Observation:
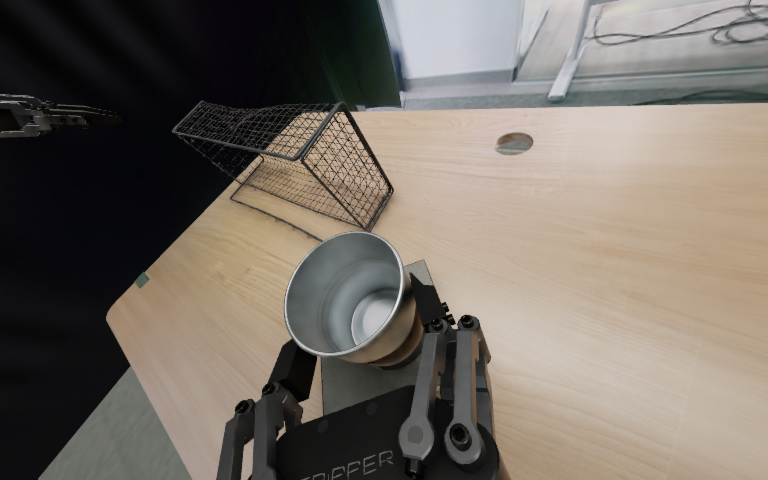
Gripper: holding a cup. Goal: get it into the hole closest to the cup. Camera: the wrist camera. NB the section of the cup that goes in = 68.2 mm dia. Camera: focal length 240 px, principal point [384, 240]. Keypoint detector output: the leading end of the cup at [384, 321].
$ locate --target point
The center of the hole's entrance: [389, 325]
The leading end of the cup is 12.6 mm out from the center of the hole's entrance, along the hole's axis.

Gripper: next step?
It's lined up and straight, so push it straight in.
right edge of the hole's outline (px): [429, 321]
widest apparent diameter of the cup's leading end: 83 px
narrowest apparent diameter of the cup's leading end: 74 px
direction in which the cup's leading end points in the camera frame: [0.32, 0.53, 0.79]
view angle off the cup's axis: 24°
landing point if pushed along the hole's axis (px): [389, 325]
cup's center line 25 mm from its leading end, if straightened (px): [374, 313]
